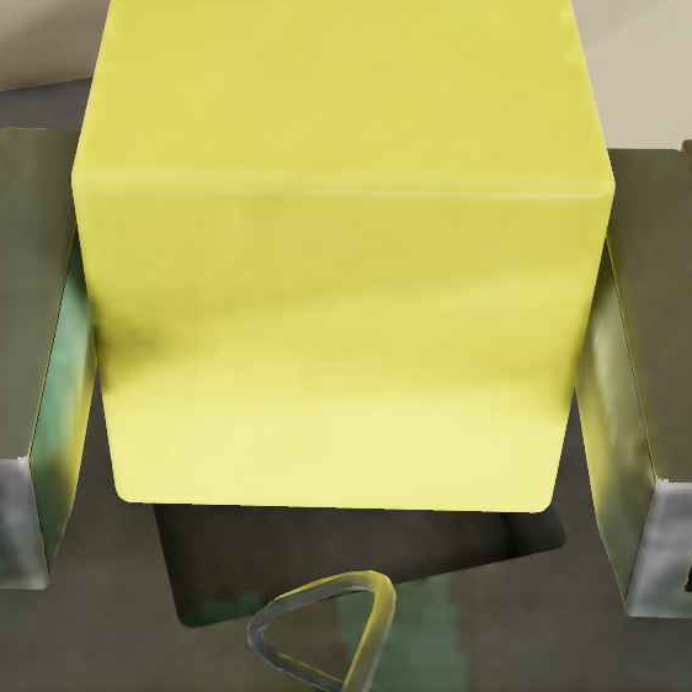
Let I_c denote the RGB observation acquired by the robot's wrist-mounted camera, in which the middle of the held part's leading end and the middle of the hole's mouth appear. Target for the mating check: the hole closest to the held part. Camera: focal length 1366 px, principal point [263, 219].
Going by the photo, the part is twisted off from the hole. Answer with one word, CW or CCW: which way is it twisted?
CW
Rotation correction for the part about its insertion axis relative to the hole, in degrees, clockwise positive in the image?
-16
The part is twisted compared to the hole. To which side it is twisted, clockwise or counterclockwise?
Clockwise
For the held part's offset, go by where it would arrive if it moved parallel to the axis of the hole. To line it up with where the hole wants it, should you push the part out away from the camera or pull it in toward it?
Push out
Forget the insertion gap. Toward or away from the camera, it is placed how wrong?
Too much toward the camera
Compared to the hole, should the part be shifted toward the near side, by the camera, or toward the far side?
Toward the far side, 10 mm.
